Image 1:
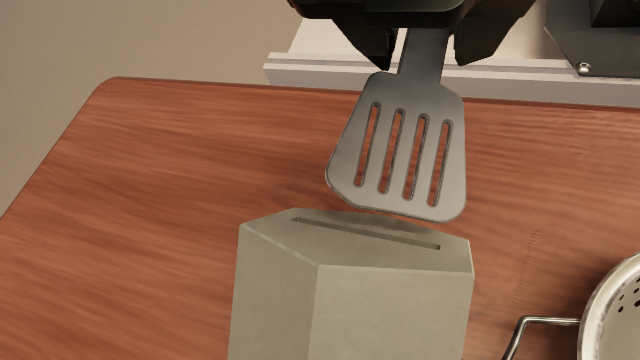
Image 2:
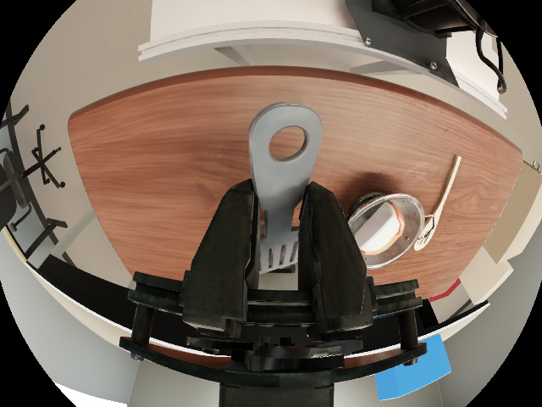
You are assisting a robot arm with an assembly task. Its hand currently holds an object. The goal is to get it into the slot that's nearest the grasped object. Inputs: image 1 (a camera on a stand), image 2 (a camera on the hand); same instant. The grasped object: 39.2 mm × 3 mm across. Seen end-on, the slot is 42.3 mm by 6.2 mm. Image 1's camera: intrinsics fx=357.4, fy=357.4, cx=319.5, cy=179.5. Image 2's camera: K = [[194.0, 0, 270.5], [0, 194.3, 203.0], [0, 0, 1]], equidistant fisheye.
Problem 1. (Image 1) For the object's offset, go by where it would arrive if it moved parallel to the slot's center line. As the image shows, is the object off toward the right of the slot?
Yes
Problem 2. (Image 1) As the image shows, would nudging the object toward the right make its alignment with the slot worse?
Yes
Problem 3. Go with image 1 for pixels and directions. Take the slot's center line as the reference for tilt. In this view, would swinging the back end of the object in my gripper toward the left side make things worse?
No
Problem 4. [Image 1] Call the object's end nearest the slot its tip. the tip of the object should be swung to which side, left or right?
right
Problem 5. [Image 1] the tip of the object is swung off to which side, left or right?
left
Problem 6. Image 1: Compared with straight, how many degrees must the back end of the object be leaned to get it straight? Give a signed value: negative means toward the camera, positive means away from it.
-18°
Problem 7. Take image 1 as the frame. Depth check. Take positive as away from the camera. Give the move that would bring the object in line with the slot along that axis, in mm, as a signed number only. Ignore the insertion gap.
+1.9
